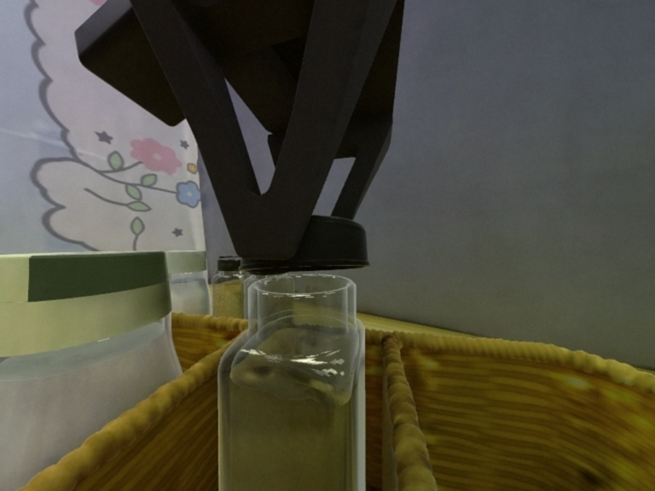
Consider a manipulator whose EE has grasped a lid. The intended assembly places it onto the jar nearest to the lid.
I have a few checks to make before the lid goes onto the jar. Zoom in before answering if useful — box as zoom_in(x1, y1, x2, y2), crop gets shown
zoom_in(210, 160, 460, 410)
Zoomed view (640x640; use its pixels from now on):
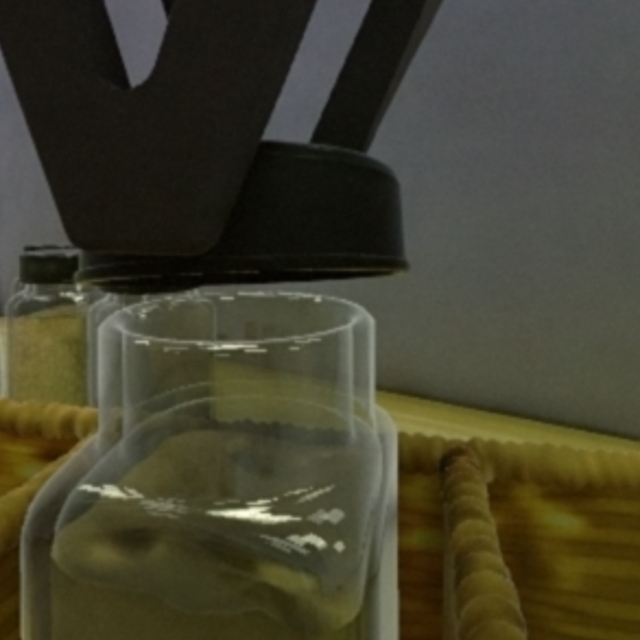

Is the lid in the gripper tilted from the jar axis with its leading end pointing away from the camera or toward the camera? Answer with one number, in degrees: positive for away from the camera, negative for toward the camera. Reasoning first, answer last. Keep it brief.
If it were straight, the lid would be seen about 82° from end-on
It's seen about 92° from end-on
Its tail end leans 92 - 82 = 10° away from the camera, so its leading end points toward the camera
So: -10
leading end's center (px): (248, 280)
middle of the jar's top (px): (240, 311)
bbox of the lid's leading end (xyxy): [73, 269, 409, 287]
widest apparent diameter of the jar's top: 278 px
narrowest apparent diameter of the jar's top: 55 px
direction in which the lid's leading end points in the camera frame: [0.04, 0.99, -0.16]
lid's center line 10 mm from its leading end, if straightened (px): (248, 207)
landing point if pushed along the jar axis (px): (248, 314)
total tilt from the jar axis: 10 degrees
